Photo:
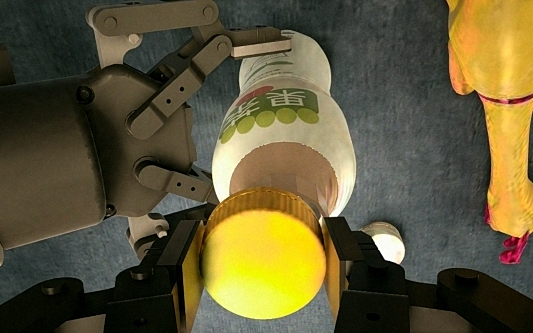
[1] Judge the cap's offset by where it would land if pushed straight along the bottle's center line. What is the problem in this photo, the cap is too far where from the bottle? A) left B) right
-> A
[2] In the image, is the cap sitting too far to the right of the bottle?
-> No
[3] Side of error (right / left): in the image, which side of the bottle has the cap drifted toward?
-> Left
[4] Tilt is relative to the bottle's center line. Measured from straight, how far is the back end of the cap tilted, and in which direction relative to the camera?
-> 5°, toward the camera
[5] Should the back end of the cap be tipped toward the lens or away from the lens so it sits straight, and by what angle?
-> Away from the lens, 5°
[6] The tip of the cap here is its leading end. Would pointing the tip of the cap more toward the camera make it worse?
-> No
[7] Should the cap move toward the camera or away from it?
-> away
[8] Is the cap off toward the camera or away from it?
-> toward
